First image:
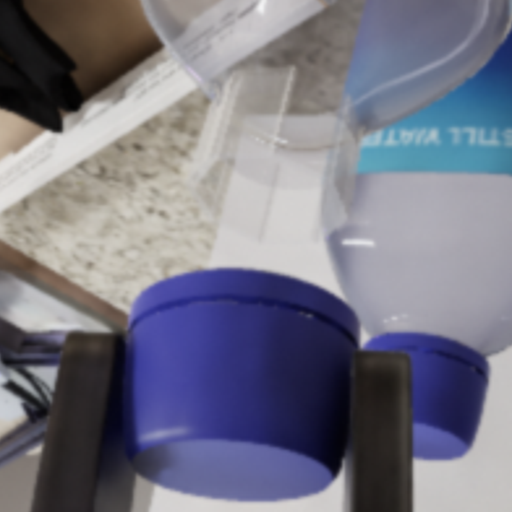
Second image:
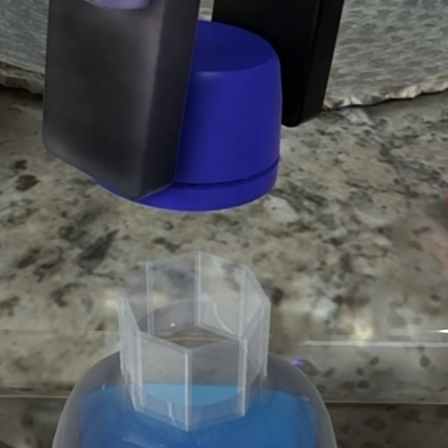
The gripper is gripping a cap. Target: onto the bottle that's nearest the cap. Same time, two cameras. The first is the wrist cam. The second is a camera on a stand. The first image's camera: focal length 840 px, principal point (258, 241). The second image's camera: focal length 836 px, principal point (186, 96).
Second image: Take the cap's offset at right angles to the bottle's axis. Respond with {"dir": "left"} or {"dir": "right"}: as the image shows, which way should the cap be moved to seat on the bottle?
{"dir": "right"}
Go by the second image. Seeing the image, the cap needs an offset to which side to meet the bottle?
The right
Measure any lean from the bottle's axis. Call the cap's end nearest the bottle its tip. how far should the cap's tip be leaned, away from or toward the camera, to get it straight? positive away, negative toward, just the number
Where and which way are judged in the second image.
+5.8°
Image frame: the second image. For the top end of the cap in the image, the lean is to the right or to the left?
right
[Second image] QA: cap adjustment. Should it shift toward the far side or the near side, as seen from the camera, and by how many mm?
Near side, 4.8 mm
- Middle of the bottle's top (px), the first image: (266, 202)
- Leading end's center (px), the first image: (245, 320)
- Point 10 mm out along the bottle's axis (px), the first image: (253, 255)
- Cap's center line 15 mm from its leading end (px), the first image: (236, 424)
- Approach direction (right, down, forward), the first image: [0.20, -0.83, 0.52]
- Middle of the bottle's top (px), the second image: (194, 298)
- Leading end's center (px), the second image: (180, 167)
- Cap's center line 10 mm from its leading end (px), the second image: (186, 111)
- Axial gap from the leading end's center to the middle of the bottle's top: 23.6 mm
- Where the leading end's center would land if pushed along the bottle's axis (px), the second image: (180, 280)
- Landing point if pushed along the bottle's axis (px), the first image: (278, 185)
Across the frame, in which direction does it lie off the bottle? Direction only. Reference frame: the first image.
right
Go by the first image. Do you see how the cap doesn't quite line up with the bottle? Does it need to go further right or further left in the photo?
It needs to go further left.
